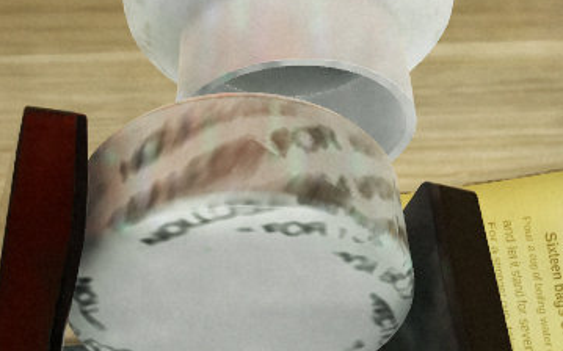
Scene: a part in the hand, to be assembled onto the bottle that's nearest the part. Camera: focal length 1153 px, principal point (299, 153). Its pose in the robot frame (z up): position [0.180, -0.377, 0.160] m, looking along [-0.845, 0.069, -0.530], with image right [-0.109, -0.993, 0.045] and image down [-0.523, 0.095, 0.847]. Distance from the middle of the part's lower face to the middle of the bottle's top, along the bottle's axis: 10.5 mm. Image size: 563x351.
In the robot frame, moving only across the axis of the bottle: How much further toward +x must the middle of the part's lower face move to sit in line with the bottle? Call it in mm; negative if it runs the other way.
-3.3

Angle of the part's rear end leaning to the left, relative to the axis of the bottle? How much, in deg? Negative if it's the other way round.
-0.7

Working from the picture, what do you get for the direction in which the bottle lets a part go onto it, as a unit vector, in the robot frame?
[0.00, 0.00, -1.00]

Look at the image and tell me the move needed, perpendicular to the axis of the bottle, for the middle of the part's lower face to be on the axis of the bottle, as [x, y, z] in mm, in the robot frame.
[-3.3, -7.0, 0.0]

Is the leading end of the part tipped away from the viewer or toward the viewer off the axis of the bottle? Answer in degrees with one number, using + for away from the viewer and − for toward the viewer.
+8.7

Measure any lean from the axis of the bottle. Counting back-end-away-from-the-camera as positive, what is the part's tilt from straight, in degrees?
-8.7 degrees
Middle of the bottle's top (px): (295, 131)
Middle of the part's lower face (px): (239, 194)
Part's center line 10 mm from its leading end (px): (241, 261)
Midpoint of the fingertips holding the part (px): (236, 181)
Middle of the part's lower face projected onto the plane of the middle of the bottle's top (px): (237, 122)
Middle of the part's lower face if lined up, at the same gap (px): (299, 202)
